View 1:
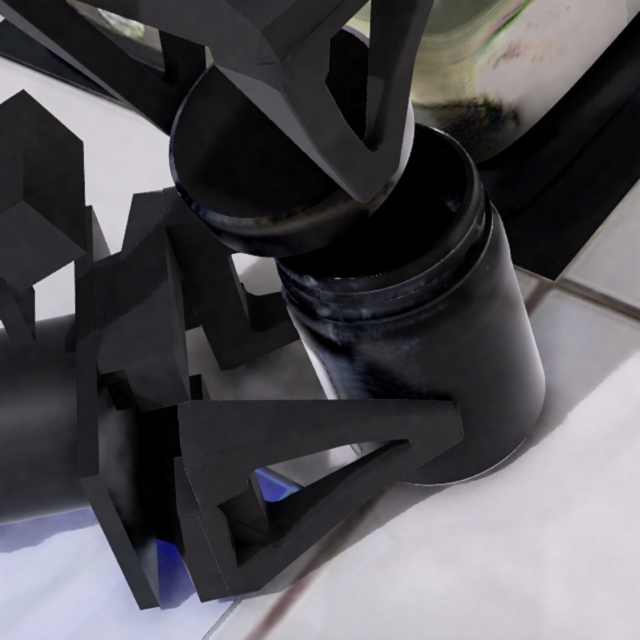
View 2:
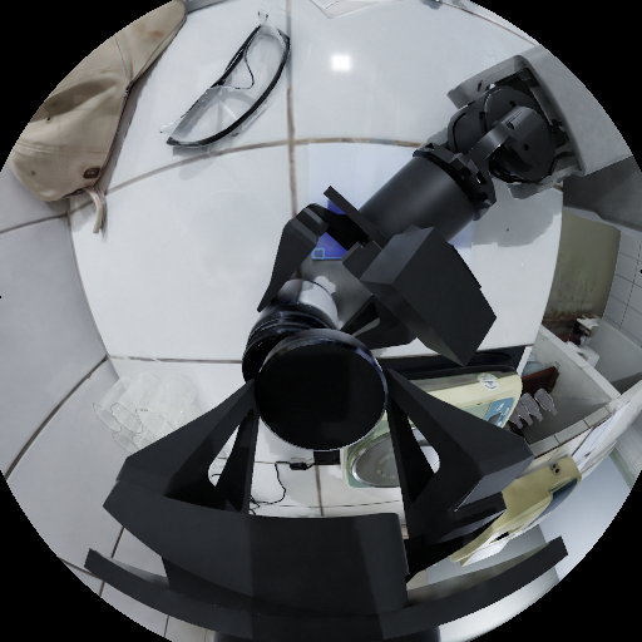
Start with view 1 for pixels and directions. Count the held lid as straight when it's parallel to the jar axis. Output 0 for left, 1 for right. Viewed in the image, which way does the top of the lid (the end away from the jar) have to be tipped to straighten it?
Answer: 1
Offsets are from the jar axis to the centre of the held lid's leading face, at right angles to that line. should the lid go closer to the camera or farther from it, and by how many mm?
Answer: closer to the camera, 13.5 mm
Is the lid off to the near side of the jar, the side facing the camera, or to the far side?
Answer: far
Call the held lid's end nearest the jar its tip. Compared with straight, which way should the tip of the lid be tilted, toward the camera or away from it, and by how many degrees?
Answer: Toward the camera, 7°
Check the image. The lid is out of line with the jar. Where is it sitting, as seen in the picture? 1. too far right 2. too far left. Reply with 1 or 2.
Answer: 2
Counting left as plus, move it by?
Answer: -12.4 mm
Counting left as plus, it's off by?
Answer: 12.4 mm
